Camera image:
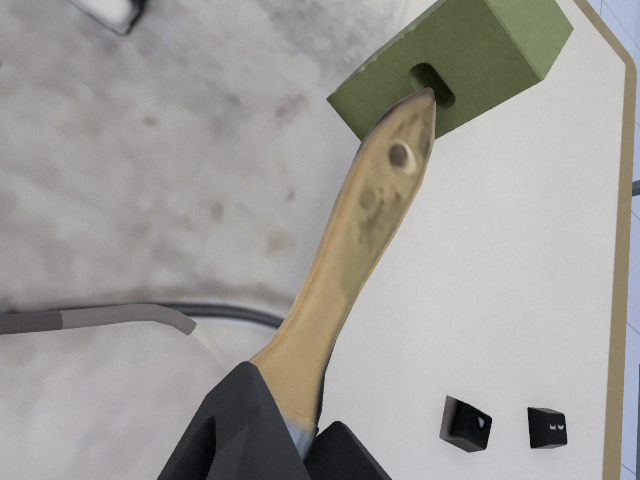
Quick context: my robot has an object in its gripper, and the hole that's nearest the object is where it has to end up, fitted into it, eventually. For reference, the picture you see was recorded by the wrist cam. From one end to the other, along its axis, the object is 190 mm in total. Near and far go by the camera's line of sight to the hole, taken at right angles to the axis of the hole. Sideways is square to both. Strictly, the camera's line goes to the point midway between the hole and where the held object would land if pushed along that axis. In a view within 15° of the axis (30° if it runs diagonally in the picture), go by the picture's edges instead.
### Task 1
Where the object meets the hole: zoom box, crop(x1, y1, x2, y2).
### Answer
crop(320, 20, 500, 200)
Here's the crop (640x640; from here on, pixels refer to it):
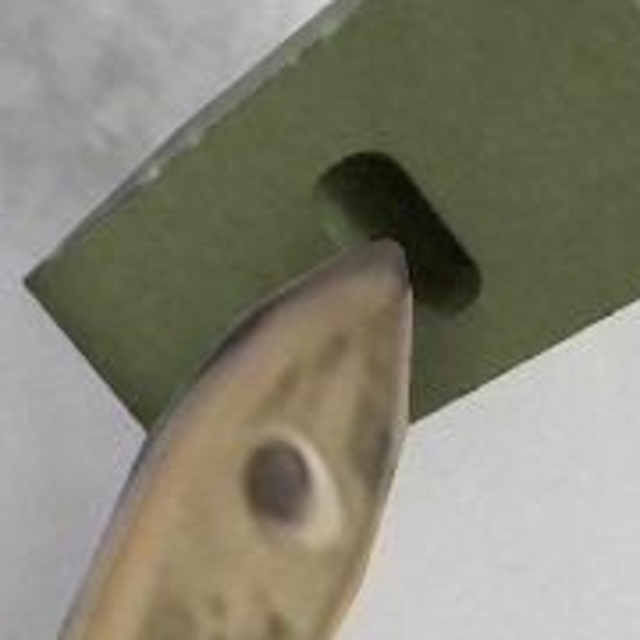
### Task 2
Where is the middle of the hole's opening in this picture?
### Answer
x=394, y=241
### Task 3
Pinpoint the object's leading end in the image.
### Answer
x=383, y=252
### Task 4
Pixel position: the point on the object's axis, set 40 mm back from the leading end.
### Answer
x=236, y=564
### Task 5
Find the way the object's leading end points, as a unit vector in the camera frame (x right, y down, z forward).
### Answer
[0.40, -0.78, 0.47]
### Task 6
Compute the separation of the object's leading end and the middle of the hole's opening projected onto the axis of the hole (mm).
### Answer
3.1 mm
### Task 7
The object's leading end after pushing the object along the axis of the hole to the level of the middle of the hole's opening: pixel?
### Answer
x=396, y=236
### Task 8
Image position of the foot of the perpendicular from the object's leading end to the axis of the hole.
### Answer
x=381, y=257
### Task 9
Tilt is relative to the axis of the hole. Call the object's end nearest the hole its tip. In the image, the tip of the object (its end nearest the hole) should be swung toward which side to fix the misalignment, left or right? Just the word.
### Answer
right
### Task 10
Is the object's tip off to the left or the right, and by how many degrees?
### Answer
The left, 10°
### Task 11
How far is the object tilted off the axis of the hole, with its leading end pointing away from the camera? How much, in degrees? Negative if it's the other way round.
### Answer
-6
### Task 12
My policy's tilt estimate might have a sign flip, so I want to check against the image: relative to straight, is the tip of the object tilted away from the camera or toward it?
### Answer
The tip is tilted toward the camera.
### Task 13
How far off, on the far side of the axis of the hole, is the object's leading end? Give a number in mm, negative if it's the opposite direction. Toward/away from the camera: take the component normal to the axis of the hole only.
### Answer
-0.5
